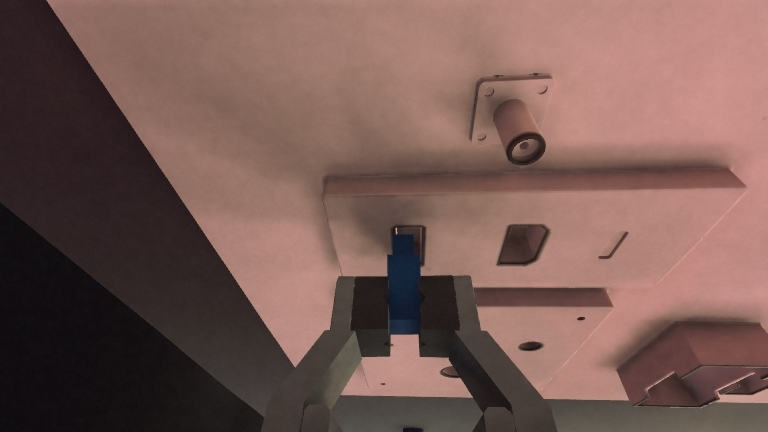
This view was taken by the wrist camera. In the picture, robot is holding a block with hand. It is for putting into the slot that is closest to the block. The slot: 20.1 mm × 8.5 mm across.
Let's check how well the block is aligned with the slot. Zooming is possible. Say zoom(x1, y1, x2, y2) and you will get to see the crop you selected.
zoom(320, 180, 500, 360)
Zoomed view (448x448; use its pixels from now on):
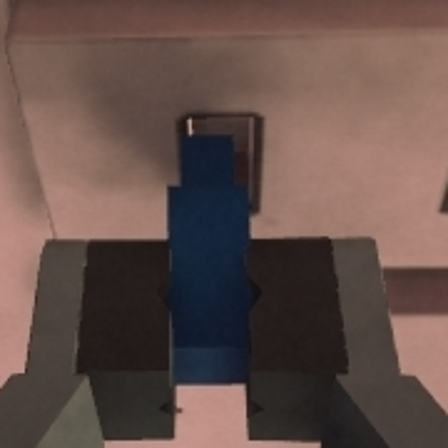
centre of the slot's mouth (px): [221, 167]
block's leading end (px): [208, 177]
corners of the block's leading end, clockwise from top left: [181, 135], [232, 134], [233, 215], [187, 216]
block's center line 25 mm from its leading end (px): [213, 360]
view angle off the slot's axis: 52°
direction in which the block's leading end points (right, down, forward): [0.02, -0.74, 0.67]
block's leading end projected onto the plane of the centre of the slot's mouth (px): [208, 159]
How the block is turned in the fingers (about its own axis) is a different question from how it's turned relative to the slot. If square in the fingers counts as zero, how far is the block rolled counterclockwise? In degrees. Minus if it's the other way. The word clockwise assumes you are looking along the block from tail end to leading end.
1
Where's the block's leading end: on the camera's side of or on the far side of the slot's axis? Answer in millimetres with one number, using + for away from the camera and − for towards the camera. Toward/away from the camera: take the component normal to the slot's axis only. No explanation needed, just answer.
-1.8
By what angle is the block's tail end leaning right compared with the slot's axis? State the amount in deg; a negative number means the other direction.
1
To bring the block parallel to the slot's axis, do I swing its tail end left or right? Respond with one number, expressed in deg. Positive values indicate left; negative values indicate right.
1
